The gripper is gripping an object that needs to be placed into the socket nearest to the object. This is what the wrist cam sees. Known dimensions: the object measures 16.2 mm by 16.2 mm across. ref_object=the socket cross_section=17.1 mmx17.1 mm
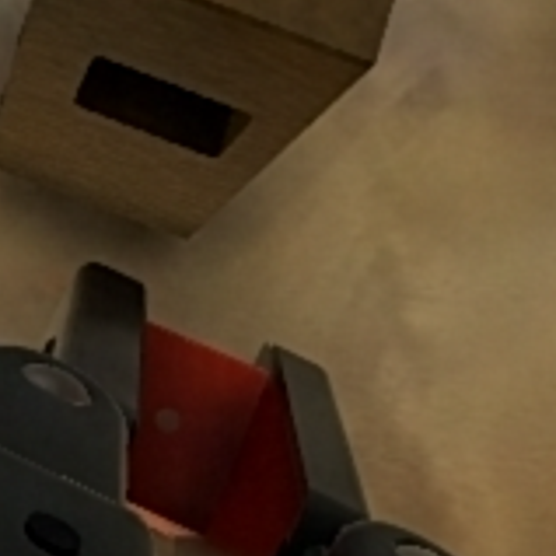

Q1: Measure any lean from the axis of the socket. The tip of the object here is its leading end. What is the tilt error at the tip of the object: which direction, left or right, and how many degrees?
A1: Right, 4°

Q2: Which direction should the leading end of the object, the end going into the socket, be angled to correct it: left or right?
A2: left

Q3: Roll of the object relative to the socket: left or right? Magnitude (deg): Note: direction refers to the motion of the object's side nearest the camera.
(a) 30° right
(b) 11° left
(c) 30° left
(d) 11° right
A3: b

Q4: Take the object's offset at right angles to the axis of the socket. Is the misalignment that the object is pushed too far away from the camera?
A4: Yes

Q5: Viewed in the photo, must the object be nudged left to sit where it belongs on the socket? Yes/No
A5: Yes

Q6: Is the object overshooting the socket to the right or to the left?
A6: right
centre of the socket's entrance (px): [158, 109]
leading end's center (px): [196, 356]
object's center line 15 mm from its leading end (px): [138, 501]
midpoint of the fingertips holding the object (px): [160, 401]
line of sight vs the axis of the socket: 70°
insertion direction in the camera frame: [0.35, -0.87, 0.34]
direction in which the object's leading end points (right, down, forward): [0.42, -0.85, 0.34]
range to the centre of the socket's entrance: 14.7 cm
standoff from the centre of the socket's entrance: 22.5 mm
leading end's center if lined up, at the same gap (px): [87, 312]
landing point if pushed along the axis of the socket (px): [262, 151]
